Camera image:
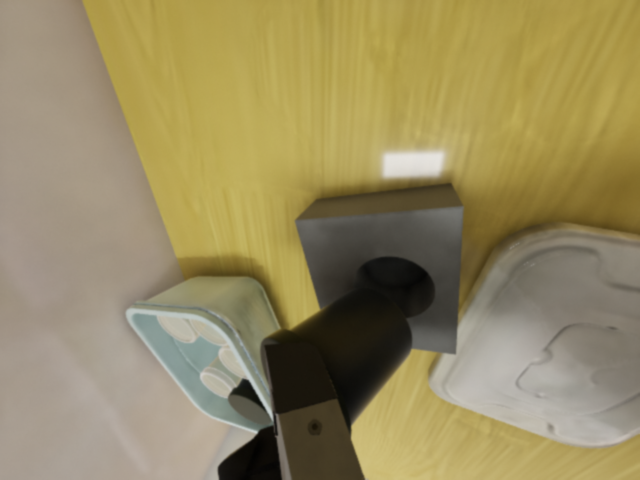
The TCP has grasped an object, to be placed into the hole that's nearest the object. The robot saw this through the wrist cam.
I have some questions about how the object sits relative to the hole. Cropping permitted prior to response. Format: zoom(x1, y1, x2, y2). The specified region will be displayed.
zoom(290, 190, 510, 410)
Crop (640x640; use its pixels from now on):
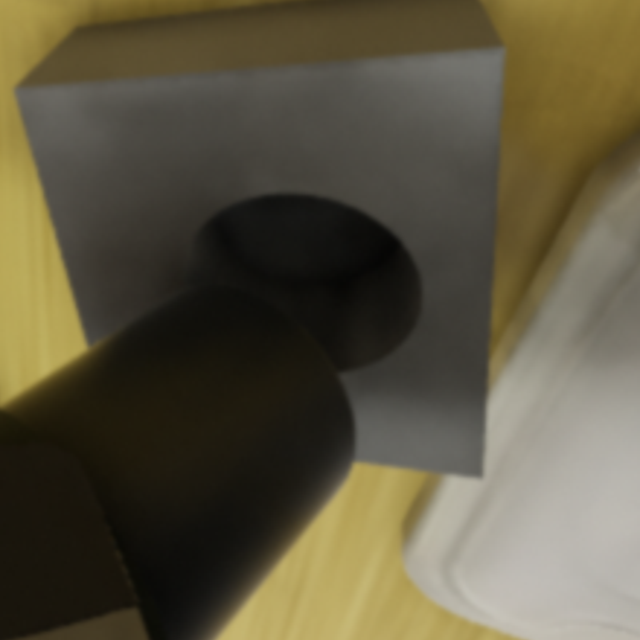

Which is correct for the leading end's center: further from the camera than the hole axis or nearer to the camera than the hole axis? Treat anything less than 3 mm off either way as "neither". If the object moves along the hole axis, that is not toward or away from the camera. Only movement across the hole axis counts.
Further

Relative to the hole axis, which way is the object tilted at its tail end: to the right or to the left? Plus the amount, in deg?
Left, 28°

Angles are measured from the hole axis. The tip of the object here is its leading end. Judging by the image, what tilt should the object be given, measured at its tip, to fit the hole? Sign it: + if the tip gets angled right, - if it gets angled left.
-28°

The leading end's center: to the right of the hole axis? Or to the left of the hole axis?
Left

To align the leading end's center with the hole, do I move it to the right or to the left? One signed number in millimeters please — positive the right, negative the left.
8

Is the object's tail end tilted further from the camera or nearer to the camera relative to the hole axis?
Nearer

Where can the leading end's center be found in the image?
(249, 386)

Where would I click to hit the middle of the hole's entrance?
(296, 290)

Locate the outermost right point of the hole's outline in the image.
(420, 313)

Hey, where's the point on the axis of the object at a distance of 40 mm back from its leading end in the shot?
(137, 483)

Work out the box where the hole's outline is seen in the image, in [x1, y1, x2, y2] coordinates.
[183, 193, 422, 374]

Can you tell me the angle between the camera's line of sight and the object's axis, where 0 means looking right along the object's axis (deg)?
49°

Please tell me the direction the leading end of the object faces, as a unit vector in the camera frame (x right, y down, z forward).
[0.73, -0.27, 0.63]

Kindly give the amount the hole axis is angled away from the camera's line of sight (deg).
40°

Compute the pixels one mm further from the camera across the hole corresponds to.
3.1

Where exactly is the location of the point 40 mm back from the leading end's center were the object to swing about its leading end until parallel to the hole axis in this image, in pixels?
(223, 544)

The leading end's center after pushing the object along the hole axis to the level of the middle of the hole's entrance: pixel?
(258, 331)

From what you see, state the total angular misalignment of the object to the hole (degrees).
28°
